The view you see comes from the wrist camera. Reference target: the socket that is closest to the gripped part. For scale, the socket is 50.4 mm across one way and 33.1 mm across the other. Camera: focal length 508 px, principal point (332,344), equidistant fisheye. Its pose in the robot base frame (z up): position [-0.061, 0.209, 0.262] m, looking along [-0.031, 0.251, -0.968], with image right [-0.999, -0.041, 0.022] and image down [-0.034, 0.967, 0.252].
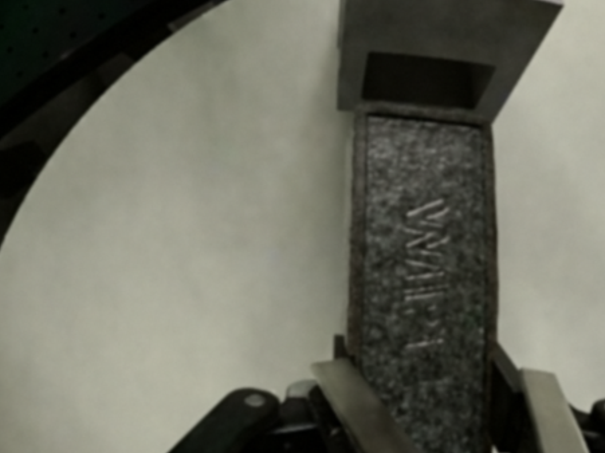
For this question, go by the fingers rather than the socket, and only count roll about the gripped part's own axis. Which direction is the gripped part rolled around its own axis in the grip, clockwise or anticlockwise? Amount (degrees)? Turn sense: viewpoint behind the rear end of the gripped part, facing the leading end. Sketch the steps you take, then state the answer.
Across its leading end, its midline runs from (353,121) to (474,133)
Square in the fingers, that would run from (353,122) to (475,132)
So it's rolled about 2° clockwise
=> 2° clockwise

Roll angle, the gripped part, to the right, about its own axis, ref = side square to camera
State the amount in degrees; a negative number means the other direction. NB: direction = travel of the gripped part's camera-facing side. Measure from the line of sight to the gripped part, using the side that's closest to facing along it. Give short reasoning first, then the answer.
Across its leading end, its midline runs from (353,121) to (474,133)
Square to the camera, that would run from (354,127) to (477,127)
So it's rolled about 13° to the right
=> 13

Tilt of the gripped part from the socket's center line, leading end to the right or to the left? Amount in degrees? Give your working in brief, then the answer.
Leading end at (415,126)
50 mm back along its center line: (416,257)
If it were straight, that would be at (419,253)
The difference has a component of 3.1 px to the left
At about 2.95 px/mm, that's 3.1 / 2.95 = 1.1 mm
Its rear end leans asin(1.1 / 50) = 1° that way, so its leading end points to the right
=> 1° right

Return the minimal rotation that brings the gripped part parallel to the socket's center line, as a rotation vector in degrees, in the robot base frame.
[5, 0, 0]

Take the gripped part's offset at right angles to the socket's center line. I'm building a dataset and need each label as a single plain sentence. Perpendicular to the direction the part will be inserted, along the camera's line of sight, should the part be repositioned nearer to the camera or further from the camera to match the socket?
It should be repositioned further from the camera.

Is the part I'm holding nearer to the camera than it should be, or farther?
It's nearer than it should be.

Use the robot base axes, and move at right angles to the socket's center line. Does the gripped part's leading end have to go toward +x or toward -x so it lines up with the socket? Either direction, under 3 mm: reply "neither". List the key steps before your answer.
Move to the right ≈ 4.9 mm, along [-0.98, -0.08, 0.20]
Move away from the viewer ≈ 8.5 mm, along [-0.22, 0.37, -0.90]
x: 4.9 × -0.98 + 8.5 × -0.22 = -6.7 mm
=> -x

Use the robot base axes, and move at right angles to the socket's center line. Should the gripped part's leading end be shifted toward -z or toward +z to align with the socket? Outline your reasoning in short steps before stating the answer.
Move to the right ≈ 4.9 mm, along [-0.98, -0.08, 0.20]
Move away from the viewer ≈ 8.5 mm, along [-0.22, 0.37, -0.90]
z: 4.9 × 0.2 + 8.5 × -0.9 = -6.7 mm
=> -z

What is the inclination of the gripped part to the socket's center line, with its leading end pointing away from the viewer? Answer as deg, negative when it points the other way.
-5

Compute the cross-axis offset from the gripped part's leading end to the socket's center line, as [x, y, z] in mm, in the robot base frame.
[-6.7, 2.7, -6.7]

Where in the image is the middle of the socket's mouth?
(426,82)

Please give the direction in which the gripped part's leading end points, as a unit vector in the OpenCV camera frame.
[0.03, -1.00, 0.04]

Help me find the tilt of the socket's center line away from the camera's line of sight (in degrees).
53

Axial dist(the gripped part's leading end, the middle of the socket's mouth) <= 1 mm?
No

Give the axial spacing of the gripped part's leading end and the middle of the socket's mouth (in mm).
27.3

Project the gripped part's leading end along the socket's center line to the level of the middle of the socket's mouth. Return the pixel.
(412,69)

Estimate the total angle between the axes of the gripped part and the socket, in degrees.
5
